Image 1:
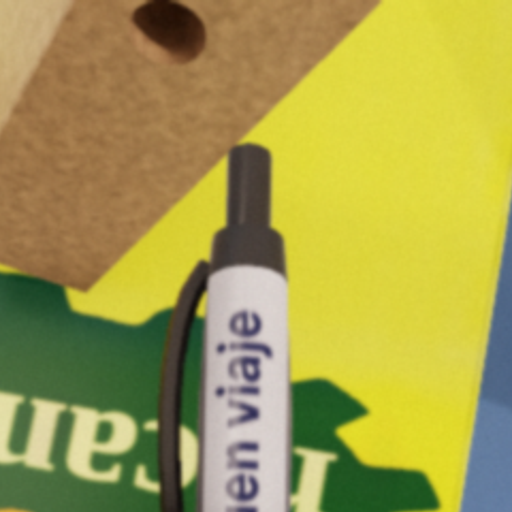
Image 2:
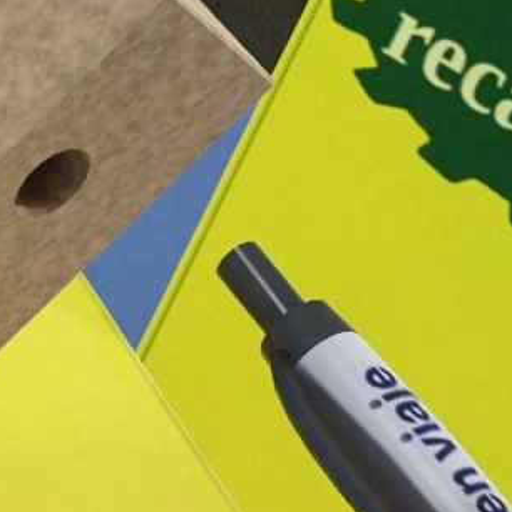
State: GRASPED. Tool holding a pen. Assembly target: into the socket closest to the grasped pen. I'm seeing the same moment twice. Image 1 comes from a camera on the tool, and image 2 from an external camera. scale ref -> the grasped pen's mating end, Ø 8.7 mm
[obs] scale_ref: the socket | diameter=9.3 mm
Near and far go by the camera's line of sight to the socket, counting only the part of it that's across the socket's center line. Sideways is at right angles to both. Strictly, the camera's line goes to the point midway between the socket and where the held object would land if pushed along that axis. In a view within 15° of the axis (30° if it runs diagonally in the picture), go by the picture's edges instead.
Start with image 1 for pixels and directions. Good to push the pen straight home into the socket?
No. Swing the pen's tail end 3° towards the camera, pivoting on its leading end. Move the pen 10.1 mm left and 3.7 mm away from the camera. Then push it straight in.
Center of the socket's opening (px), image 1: [167, 34]
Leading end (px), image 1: [249, 157]
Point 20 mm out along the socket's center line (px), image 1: [161, 190]
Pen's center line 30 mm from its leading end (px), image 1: [245, 415]
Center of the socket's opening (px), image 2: [52, 183]
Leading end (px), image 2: [237, 259]
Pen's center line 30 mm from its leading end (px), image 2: [412, 471]
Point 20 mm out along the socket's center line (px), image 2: [166, 313]
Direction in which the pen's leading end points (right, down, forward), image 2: [-0.55, -0.68, 0.49]
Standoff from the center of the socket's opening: 17.5 mm
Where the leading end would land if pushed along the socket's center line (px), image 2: [137, 148]
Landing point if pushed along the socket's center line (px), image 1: [253, 16]
